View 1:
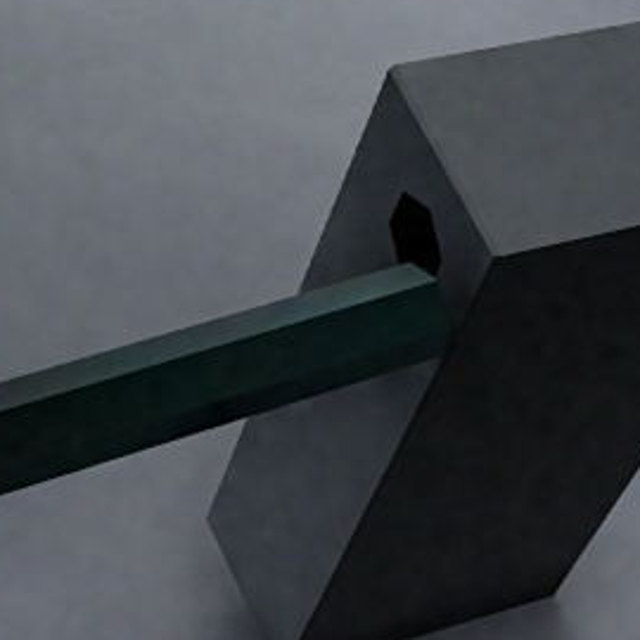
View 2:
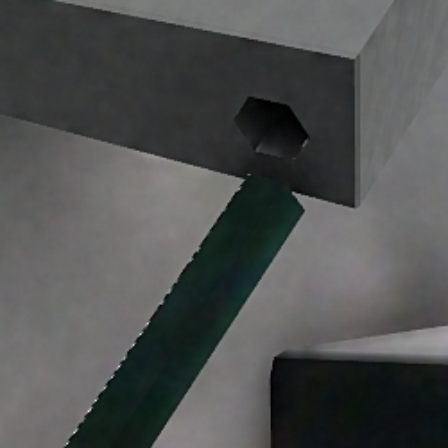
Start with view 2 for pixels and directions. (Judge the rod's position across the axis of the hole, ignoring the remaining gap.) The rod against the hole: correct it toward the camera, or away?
toward the camera
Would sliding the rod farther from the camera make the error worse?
Yes
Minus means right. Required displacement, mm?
4.0 mm
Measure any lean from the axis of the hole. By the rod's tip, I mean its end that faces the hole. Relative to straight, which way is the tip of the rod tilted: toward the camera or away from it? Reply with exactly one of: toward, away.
toward
